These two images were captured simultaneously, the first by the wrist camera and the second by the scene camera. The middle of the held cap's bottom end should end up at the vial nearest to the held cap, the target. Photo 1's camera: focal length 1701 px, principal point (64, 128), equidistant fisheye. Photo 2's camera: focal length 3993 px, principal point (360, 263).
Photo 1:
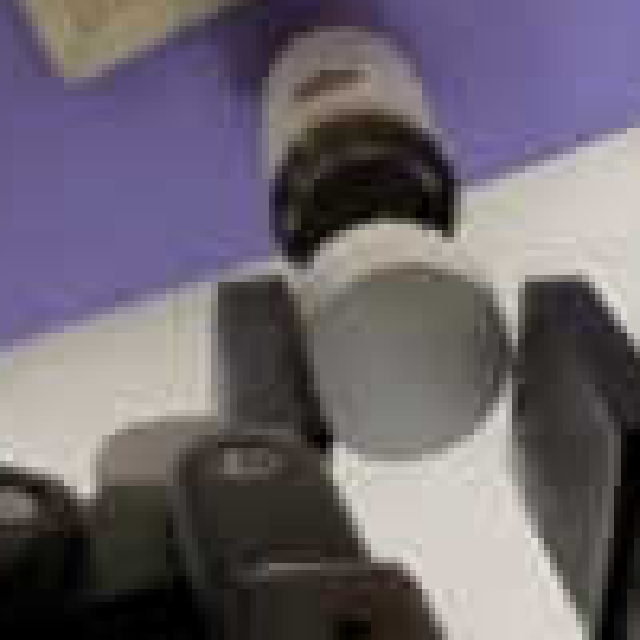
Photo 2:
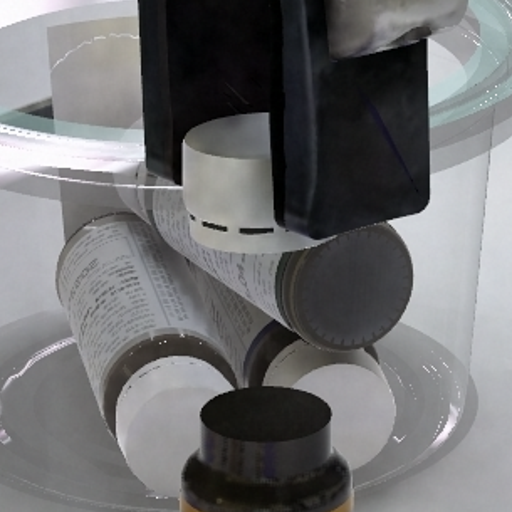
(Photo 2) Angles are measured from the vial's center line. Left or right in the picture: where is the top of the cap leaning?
Left
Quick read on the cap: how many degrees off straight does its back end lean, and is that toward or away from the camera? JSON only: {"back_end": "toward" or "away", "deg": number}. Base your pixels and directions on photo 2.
{"back_end": "away", "deg": 4}
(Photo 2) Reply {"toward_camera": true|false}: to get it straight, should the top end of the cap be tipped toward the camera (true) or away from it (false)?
{"toward_camera": true}
